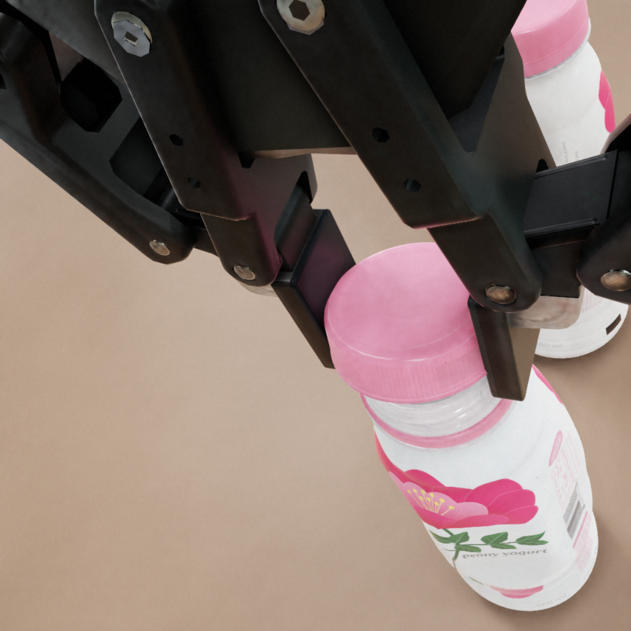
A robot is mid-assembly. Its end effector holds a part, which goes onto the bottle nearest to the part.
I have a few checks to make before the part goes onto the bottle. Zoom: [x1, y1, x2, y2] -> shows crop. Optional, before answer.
[260, 210, 540, 490]
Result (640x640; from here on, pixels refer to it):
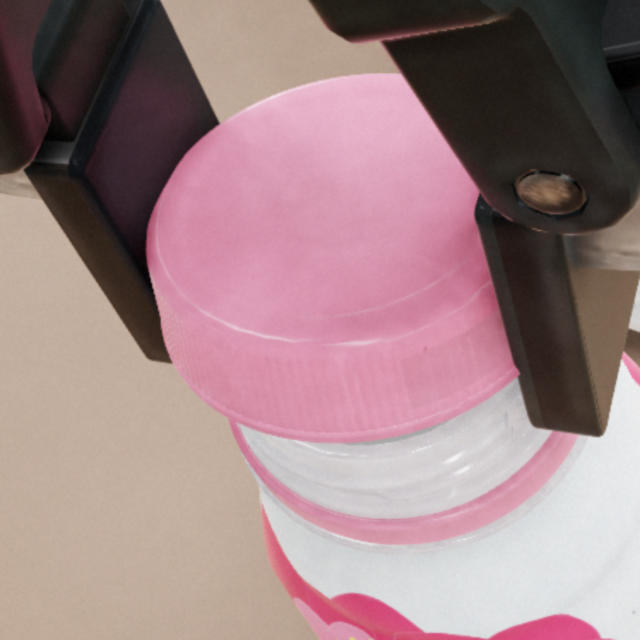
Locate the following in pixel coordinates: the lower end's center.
[359, 281]
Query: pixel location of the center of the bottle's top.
[373, 307]
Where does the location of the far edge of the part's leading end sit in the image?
[293, 165]
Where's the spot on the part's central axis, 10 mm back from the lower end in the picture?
[341, 210]
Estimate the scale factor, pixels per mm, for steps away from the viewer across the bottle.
8.3
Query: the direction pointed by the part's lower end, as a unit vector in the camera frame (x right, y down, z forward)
[0.27, 0.71, 0.65]
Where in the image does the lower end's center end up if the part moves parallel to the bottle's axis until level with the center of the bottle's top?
[372, 306]
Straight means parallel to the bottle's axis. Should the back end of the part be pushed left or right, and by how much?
Left, 9°
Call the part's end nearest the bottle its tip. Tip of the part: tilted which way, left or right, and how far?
9° to the left
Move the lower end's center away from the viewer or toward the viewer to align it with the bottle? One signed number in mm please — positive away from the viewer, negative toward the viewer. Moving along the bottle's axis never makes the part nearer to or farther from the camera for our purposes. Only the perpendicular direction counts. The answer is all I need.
0
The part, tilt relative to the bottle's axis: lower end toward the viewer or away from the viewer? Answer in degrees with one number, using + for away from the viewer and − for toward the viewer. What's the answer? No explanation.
-12
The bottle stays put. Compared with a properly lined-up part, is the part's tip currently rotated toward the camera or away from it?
The tip is rotated 12° toward the camera.
